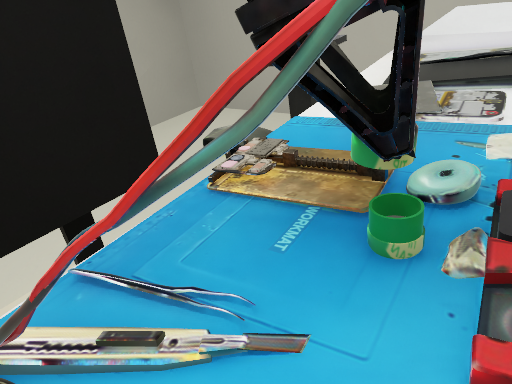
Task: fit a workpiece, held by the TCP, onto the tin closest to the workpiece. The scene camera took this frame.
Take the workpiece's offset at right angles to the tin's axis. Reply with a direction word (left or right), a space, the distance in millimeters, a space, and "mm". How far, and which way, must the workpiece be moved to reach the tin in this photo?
right 6.7 mm
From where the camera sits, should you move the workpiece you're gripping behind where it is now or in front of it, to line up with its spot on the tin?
In front
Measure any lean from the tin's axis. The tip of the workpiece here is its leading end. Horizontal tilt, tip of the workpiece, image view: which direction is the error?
Left
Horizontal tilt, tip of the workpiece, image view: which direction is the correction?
Right
